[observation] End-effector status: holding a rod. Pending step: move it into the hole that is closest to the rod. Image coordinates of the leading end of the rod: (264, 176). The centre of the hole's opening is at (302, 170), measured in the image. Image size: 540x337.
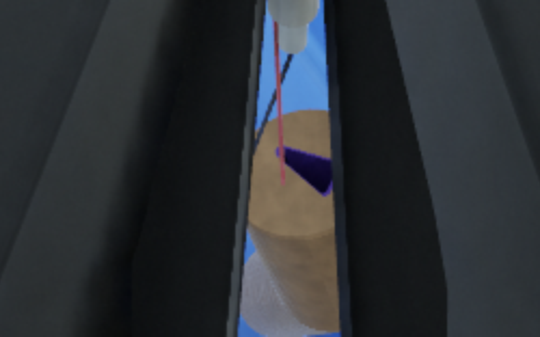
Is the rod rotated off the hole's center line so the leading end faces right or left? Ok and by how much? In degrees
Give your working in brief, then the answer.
Leading end at (264, 176)
20 mm back along its center line: (264, 63)
If it were straight, that would be at (213, 57)
The difference has a component of 44.2 px right
At about 11.19 px/mm, that's 44.2 / 11.19 = 3.9 mm
Its back end leans asin(3.9 / 20) = 11° that way, so its leading end points left
Answer: left, 11 degrees
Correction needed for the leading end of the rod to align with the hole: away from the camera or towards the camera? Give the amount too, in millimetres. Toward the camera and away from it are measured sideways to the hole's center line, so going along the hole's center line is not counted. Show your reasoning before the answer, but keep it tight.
Leading end at (264, 176), hole at (302, 170)
Gap along the axis ≈ 9.8 mm
Pushed straight in, it lands at (286, 227)
Its miss has a component of 46.6 px towards the camera
Scale that way ≈ 8.02 px/mm
Offset = 46.6 / 8.02 = 5.8 mm
Answer: away, 5.8 mm
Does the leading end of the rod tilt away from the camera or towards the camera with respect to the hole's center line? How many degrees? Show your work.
Leading end at (264, 176)
20 mm back along its center line: (264, 63)
If it were straight, that would be at (213, 57)
The difference has a component of 21.6 px towards the camera
At about 8.65 px/mm, that's 21.6 / 8.65 = 2.5 mm
Its back end leans asin(2.5 / 20) = 7° that way, so its leading end points away from the camera
Answer: away, 7 degrees
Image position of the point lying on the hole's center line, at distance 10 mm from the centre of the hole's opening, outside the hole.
(281, 117)
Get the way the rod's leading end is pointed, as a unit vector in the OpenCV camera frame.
[0.02, 0.64, 0.77]
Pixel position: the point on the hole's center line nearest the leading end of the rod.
(282, 118)
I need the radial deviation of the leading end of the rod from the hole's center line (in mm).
7.0 mm
